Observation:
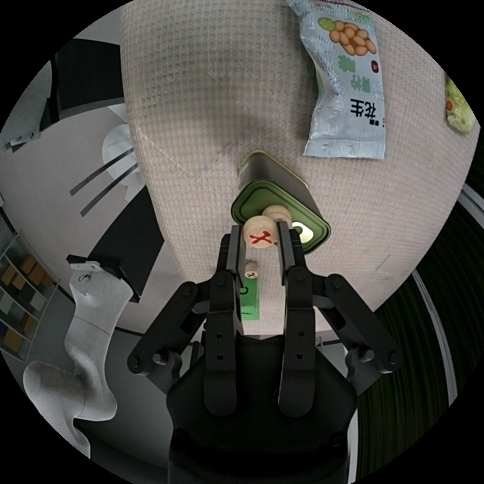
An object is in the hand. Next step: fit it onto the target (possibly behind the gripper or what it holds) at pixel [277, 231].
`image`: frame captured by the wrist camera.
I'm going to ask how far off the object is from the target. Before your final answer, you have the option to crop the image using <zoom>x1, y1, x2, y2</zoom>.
<zoom>210, 180, 310, 280</zoom>
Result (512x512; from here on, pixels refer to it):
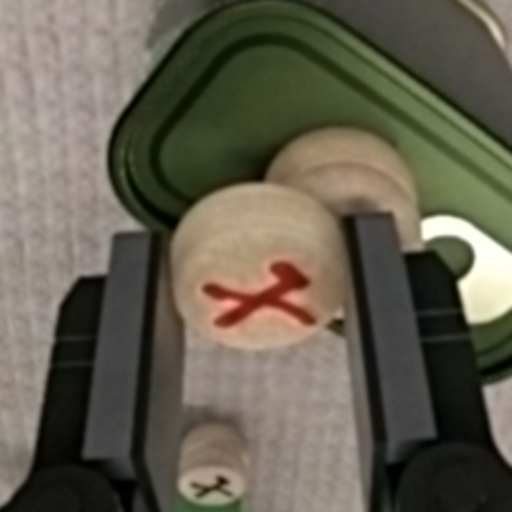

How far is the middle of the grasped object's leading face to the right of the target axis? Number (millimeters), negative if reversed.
-12.2

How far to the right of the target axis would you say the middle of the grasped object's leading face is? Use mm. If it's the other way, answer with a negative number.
-12.2

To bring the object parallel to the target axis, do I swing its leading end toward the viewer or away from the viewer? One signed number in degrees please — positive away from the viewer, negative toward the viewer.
5

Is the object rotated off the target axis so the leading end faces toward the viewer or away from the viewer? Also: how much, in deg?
5° toward

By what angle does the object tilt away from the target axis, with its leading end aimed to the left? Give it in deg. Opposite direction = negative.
-1

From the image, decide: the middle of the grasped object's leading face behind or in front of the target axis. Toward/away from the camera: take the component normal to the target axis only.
in front

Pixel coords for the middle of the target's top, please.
x=345, y=264

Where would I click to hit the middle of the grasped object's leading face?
x=257, y=243

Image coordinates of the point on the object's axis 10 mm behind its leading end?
x=259, y=295

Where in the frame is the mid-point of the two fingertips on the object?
x=258, y=306

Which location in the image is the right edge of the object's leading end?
x=341, y=235

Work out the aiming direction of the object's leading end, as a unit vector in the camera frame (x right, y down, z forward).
[0.04, -0.75, 0.66]

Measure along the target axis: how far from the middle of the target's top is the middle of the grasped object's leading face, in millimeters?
1.8 mm

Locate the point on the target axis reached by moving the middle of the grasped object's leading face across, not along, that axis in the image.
x=346, y=271

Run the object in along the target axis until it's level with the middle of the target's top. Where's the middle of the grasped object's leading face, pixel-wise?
x=257, y=235

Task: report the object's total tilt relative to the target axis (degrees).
5
